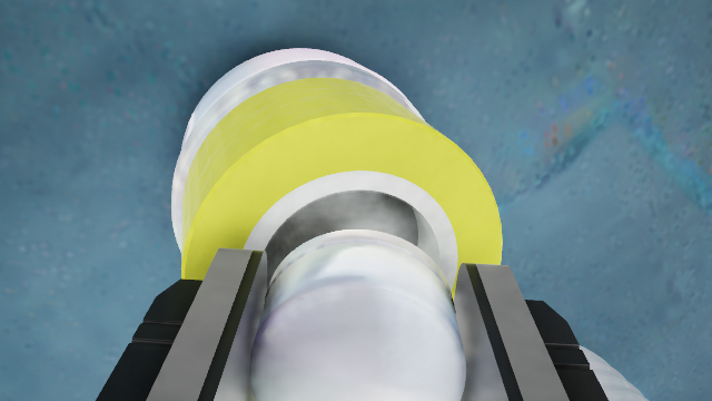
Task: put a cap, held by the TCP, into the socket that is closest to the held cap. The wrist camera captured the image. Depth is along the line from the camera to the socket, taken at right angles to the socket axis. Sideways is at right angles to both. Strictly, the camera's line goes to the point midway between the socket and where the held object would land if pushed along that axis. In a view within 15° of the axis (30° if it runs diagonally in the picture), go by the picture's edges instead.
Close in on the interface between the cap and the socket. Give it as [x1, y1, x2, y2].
[210, 91, 520, 401]
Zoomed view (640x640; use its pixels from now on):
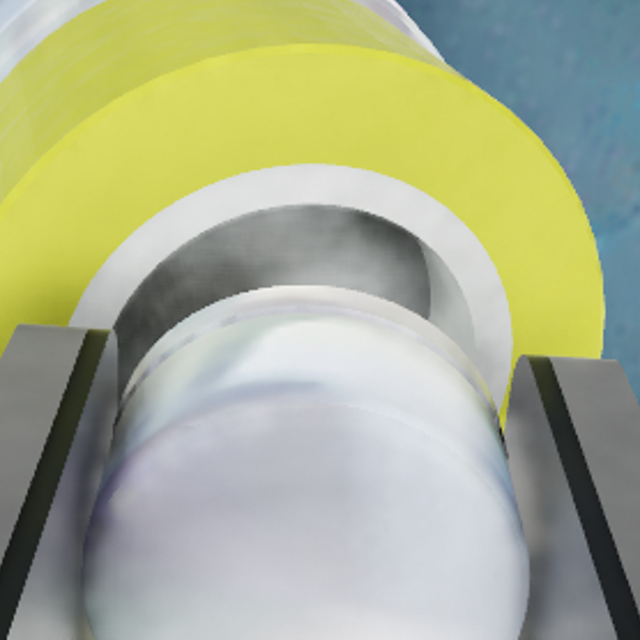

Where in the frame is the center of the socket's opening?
x=293, y=380

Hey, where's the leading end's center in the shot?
x=308, y=448

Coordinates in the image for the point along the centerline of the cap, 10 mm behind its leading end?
x=306, y=519

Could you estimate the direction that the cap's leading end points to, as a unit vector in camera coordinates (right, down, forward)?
[0.02, -0.36, 0.93]

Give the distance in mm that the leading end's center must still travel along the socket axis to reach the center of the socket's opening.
5.8 mm

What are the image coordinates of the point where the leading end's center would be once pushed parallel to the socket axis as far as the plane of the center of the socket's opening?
x=290, y=412

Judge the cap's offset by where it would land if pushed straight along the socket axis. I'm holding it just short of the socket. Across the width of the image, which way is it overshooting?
To the left.

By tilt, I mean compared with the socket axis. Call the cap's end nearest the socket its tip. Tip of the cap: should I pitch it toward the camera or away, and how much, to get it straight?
Toward, 7°

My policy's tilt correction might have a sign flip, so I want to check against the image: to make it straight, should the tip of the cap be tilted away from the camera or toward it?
The tip should be tilted toward the camera.

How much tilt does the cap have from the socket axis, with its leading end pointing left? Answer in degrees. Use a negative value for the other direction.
-14

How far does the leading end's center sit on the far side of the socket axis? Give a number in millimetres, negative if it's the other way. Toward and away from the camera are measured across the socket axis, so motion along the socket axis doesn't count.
2.6

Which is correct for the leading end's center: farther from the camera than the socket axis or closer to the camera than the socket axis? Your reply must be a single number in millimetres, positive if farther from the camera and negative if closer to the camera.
2.6
